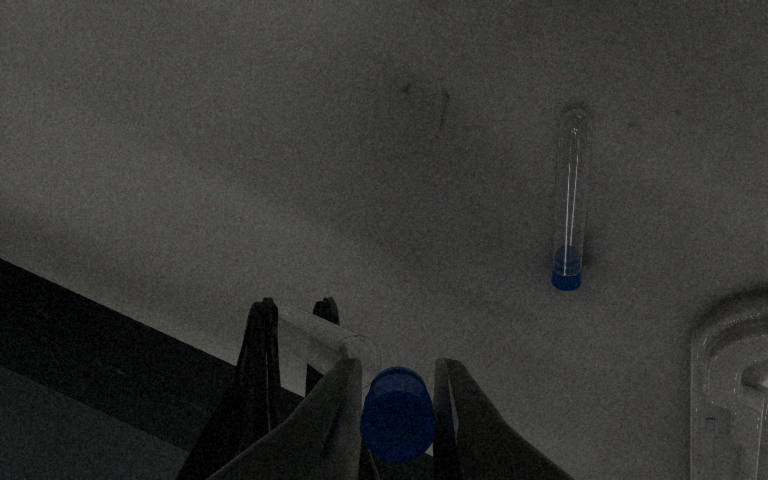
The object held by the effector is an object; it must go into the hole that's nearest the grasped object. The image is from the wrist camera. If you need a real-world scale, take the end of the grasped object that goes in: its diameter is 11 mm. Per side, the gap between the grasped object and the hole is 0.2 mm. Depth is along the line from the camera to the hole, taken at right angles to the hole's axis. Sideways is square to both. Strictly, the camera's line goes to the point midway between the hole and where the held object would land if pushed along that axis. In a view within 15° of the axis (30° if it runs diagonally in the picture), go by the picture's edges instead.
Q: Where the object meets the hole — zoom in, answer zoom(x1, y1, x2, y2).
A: zoom(280, 230, 500, 450)
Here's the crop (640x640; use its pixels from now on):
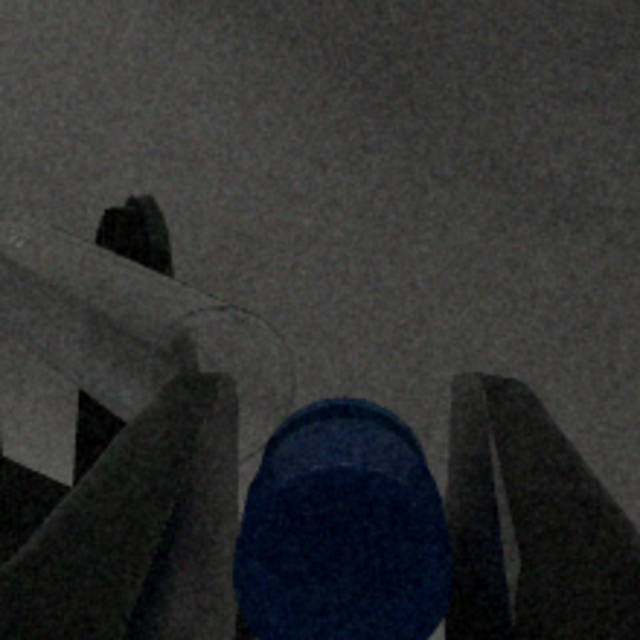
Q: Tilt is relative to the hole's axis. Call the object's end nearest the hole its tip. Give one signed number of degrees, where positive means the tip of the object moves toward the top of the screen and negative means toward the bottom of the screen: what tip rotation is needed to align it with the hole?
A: -18
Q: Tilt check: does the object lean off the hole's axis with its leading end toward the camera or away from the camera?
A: away
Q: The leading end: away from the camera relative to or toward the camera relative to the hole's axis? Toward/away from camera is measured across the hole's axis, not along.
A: away
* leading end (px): (343, 469)
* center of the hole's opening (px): (218, 388)
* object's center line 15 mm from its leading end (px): (343, 562)
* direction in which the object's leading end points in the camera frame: [0.02, -0.16, 0.99]
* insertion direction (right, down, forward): [-0.34, -0.02, 0.94]
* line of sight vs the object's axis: 21°
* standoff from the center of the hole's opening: 0.019 m
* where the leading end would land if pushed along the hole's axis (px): (250, 414)
